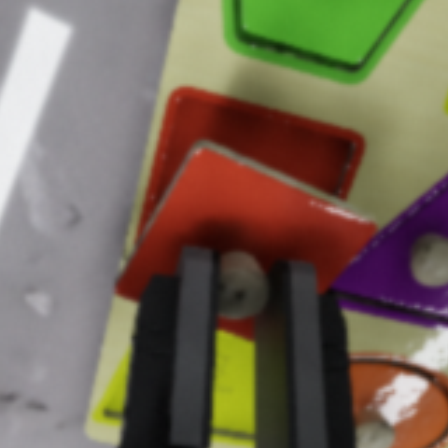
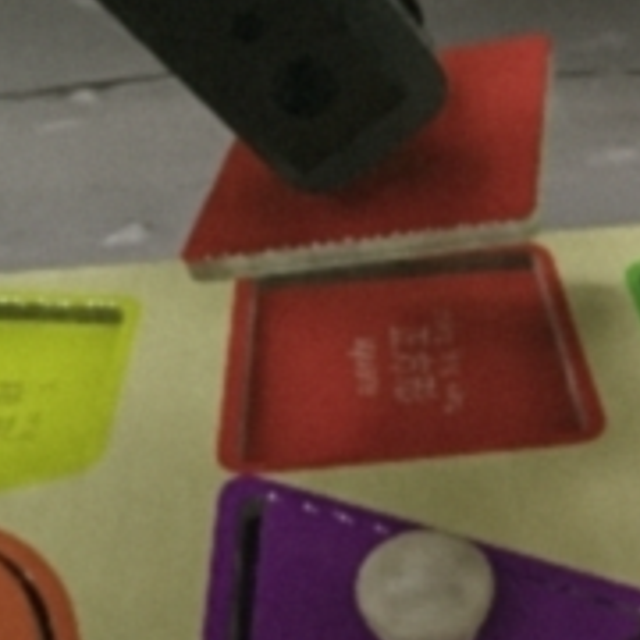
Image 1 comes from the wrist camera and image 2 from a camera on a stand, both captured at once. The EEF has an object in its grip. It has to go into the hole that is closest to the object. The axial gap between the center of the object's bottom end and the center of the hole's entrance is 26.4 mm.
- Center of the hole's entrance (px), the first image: (245, 202)
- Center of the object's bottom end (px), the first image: (241, 251)
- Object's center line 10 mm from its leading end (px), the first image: (244, 283)
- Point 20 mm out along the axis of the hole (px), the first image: (250, 237)
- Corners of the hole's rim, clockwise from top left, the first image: (178, 92), (359, 141), (300, 294), (139, 259)
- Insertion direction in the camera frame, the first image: [-0.05, -0.47, 0.88]
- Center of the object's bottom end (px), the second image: (385, 161)
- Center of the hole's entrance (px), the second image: (404, 341)
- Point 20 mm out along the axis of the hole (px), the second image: (395, 215)
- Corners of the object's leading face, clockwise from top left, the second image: (269, 100), (555, 55), (540, 243), (187, 286)
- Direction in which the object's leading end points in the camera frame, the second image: [0.21, 0.70, 0.69]
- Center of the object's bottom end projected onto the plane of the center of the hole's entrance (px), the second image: (399, 332)
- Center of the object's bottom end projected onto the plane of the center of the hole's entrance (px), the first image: (235, 202)
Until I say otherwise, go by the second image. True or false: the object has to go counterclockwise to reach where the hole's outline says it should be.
True.
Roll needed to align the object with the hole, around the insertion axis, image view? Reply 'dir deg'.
ccw 12.5
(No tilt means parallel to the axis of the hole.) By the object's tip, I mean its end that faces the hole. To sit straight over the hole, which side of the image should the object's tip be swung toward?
Left
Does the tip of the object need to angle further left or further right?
Further left
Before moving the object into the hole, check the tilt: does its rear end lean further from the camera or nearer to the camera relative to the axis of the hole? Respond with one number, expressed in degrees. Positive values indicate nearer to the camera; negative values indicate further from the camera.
4.2
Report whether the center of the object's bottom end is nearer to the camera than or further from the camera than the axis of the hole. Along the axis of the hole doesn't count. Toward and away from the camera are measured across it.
Further
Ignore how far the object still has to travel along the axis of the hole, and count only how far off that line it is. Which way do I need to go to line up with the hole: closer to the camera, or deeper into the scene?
Closer to the camera.
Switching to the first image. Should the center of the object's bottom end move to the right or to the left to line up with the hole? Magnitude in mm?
Right, 2.4 mm
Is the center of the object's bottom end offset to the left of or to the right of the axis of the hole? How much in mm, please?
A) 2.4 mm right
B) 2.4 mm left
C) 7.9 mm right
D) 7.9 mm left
B
